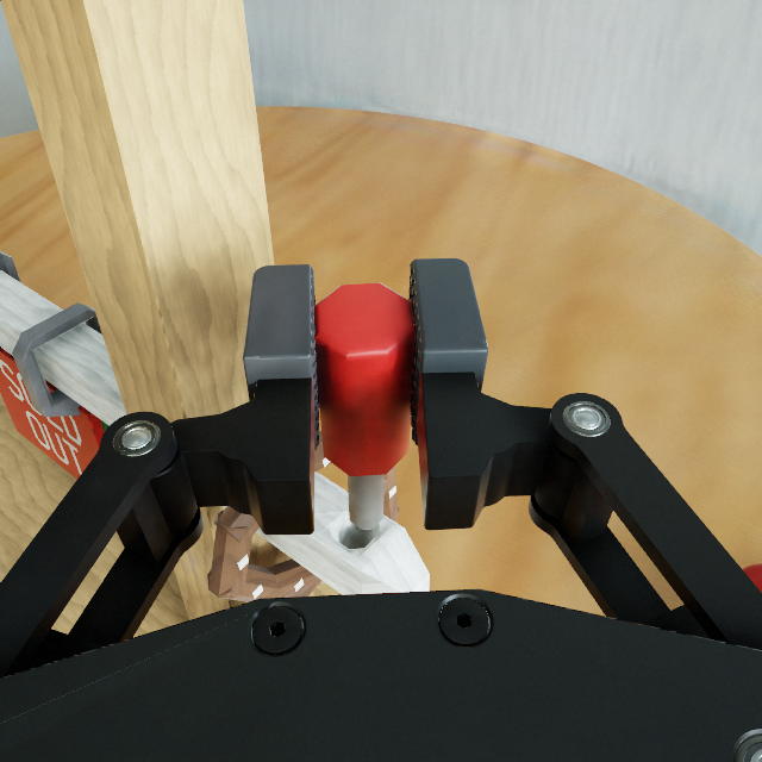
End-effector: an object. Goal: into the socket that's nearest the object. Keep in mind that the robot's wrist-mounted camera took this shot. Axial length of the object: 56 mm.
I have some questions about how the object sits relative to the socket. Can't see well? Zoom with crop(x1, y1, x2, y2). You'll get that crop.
crop(180, 380, 500, 700)
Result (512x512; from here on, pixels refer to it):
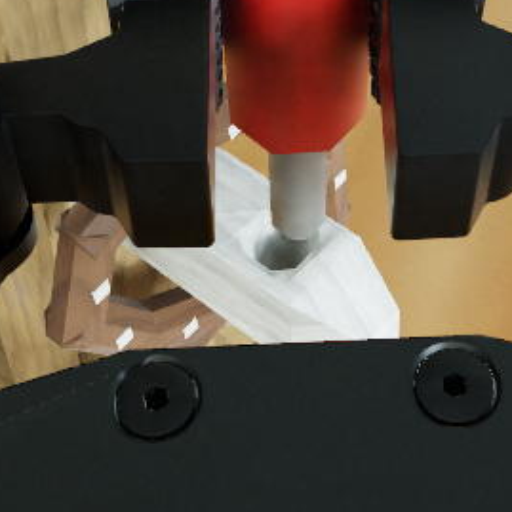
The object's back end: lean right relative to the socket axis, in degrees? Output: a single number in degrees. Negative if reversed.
1
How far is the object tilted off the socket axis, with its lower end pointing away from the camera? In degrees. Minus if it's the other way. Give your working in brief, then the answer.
If it were straight, the object would be seen about 39° from end-on
It's seen about 28° from end-on
Its back end leans 39 - 28 = 11° closer to the camera, so its lower end points farther from the camera
Answer: 11
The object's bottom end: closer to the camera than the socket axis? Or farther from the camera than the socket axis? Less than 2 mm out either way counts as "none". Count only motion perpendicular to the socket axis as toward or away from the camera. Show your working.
Lower end at (297, 230), socket at (280, 239)
Gap along the axis ≈ 7.9 mm
Pushed straight in, it lands at (299, 273)
Its miss has a component of 34.4 px closer to the camera
Scale that way ≈ 6.76 px/mm
Offset = 34.4 / 6.76 = 5.1 mm
Answer: Closer
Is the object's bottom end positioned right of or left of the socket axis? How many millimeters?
2.1 mm right
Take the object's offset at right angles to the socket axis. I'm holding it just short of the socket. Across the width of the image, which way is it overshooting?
To the right.
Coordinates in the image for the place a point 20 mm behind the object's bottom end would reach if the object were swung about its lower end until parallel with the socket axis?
(292, 106)
